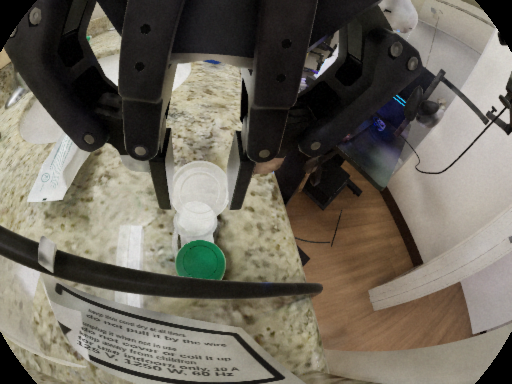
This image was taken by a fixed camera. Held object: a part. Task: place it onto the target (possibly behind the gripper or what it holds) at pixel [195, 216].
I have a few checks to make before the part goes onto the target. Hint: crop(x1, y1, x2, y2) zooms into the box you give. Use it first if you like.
crop(100, 130, 250, 280)
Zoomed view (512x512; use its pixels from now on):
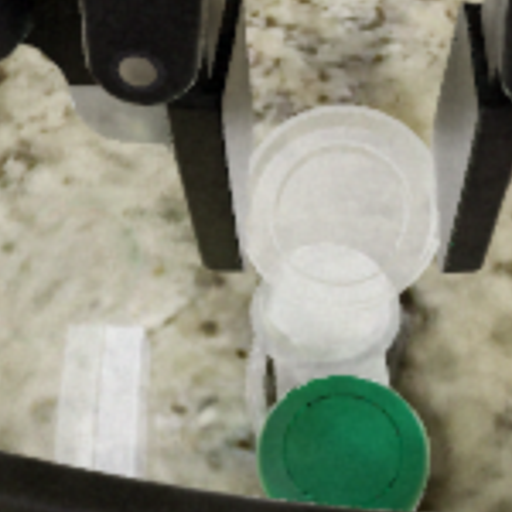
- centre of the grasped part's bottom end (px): (340,215)
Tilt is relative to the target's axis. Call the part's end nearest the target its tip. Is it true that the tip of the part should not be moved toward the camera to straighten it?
No
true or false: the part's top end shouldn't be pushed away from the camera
false
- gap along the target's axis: 35 mm
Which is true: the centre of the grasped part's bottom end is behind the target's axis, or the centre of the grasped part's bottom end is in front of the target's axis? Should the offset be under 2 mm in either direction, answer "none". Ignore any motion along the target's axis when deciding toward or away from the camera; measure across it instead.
in front
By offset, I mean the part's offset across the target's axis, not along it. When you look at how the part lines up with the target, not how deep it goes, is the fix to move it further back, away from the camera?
Yes
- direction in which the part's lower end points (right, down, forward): [-0.29, 0.26, 0.92]
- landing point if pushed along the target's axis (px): (337,316)
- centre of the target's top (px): (325,294)
